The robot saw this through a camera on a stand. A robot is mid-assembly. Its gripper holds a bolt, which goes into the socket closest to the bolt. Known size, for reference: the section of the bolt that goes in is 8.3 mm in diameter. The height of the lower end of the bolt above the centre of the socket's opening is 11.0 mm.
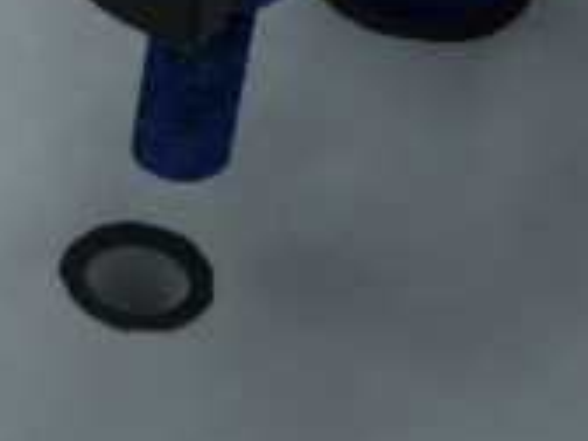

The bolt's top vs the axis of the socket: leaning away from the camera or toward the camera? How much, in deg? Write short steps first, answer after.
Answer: Leading end at (180, 153)
10 mm back along its center line: (196, 62)
If it were straight, that would be at (196, 67)
The difference has a component of 5.9 px away from the camera
At about 8.55 px/mm, that's 5.9 / 8.55 = 0.7 mm
Its top leans asin(0.7 / 10) = 4° that way, so its leading end points toward the camera
So: Away, 4 degrees

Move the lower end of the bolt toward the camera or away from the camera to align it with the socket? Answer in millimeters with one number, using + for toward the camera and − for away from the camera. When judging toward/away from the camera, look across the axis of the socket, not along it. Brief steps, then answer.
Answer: Leading end at (180, 153), socket at (137, 276)
Gap along the axis ≈ 11.0 mm
Pushed straight in, it lands at (162, 243)
Its miss has a component of 36.6 px away from the camera
Scale that way ≈ 8.58 px/mm
Offset = 36.6 / 8.58 = 4.3 mm
So: +4.3
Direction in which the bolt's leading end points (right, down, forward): [-0.07, 0.71, 0.70]
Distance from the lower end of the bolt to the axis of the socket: 4.5 mm
